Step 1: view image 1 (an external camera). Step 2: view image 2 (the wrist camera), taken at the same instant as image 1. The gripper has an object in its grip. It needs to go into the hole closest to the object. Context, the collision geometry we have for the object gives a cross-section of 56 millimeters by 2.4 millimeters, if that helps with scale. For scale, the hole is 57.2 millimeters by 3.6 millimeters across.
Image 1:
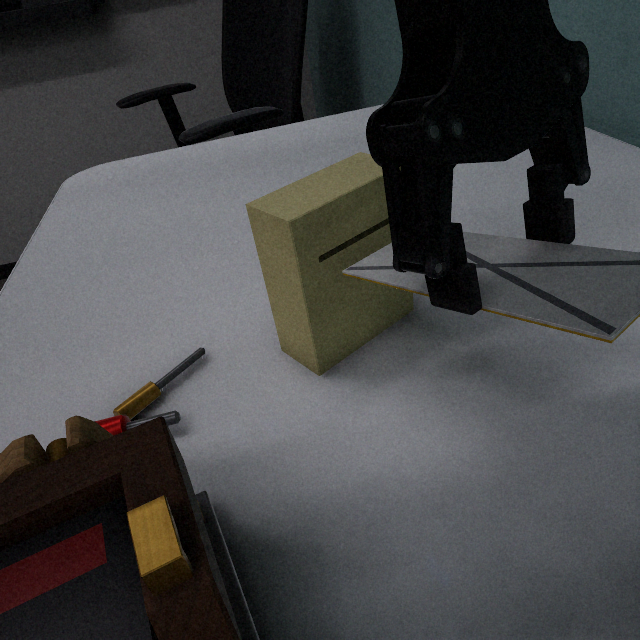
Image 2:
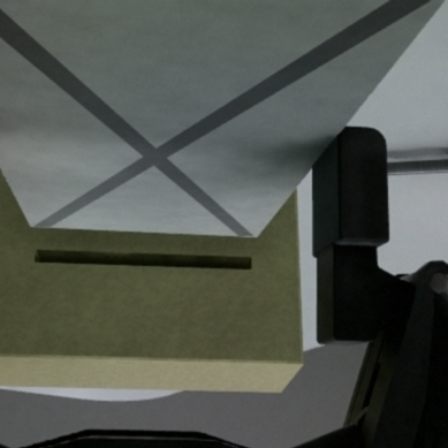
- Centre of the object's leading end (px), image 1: (383, 249)
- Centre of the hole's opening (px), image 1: (359, 237)
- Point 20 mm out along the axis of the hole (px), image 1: (386, 247)
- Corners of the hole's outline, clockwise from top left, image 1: (318, 256), (395, 213), (395, 219), (319, 263)
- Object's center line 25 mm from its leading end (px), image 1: (419, 256)
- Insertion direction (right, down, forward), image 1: [-0.65, -0.37, 0.66]
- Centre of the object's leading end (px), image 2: (145, 227)
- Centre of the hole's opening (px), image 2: (144, 259)
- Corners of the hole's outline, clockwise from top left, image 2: (35, 249), (251, 257), (251, 269), (34, 262)
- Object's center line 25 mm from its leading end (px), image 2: (148, 203)
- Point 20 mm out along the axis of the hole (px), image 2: (145, 230)
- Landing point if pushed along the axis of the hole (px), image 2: (144, 252)
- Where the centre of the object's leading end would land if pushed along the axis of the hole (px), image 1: (359, 240)
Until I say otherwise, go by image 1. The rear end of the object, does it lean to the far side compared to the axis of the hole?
No
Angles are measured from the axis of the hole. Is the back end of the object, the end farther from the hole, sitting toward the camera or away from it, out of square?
Toward the camera
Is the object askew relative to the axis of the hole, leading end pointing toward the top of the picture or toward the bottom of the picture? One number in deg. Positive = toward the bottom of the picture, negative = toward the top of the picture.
7
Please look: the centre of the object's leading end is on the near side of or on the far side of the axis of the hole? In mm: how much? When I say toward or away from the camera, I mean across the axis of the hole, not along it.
1.2 mm to the far side
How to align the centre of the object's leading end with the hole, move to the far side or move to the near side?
Near side
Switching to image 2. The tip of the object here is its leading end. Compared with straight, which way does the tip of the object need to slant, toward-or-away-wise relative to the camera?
Toward the camera
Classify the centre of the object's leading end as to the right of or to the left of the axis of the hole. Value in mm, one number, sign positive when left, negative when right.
0.0
